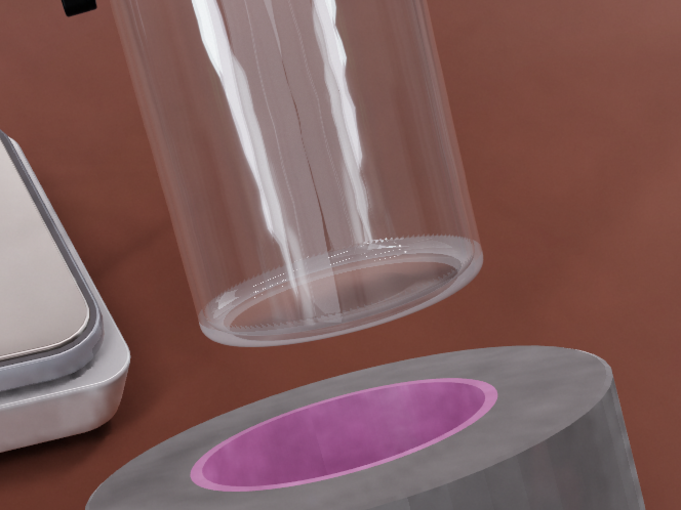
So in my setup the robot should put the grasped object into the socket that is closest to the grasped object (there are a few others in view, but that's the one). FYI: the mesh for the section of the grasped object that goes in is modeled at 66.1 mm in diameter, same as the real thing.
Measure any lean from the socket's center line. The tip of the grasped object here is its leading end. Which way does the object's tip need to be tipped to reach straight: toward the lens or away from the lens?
Toward the lens, by 4°.
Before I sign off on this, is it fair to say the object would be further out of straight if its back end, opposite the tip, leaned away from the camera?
No
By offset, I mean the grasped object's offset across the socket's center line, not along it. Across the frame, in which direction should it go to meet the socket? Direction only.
left
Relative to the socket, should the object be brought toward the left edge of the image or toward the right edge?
It should be brought toward the left edge.
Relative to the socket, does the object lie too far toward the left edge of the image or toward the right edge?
It lies too far toward the right edge.
